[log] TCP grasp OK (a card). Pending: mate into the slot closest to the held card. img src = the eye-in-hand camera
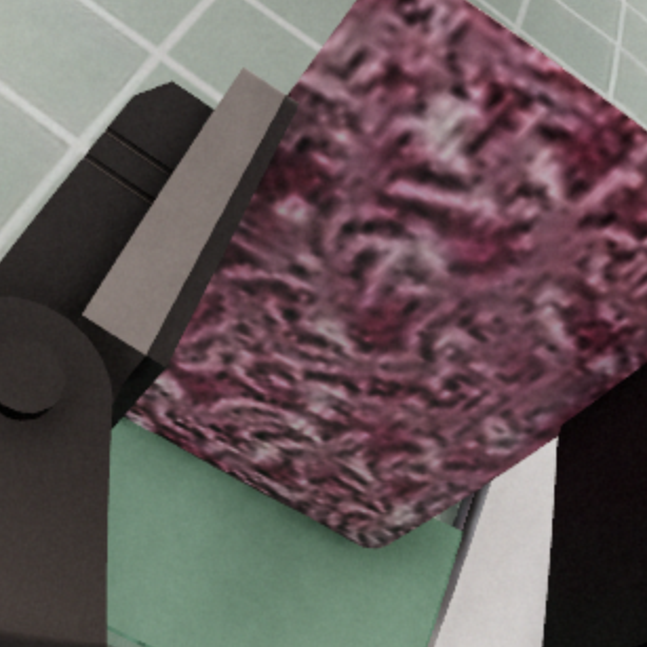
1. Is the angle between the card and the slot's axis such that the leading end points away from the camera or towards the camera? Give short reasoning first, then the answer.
Leading end at [230, 477]
50 mm back along its center line: [417, 313]
If it were straight, that would be at [397, 406]
The difference has a component of 69.6 px away from the camera
At about 6.94 px/mm, that's 69.6 / 6.94 = 10.0 mm
Its back end leans asin(10.0 / 50) = 12° that way, so its leading end points towards the camera
=> towards

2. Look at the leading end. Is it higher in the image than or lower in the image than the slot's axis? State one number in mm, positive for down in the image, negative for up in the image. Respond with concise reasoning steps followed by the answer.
Leading end at [230, 477], slot at [212, 455]
Gap along the axis ≈ 2.2 mm
Pushed straight in, it lands at [225, 479]
Its miss has a component of 26.8 px down in the image
Scale that way ≈ 6.07 px/mm
Offset = 26.8 / 6.07 = 4.4 mm
=> 4.4

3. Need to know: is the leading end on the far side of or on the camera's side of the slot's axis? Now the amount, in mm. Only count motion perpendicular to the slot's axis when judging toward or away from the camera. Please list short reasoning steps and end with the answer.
Leading end at [230, 477], slot at [212, 455]
Gap along the axis ≈ 2.2 mm
Pushed straight in, it lands at [225, 479]
Its miss has a component of 1.5 px away from the camera
Scale that way ≈ 5.62 px/mm
Offset = 1.5 / 5.62 = 0.3 mm
=> far side, 0.3 mm

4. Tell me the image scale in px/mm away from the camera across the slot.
5.6
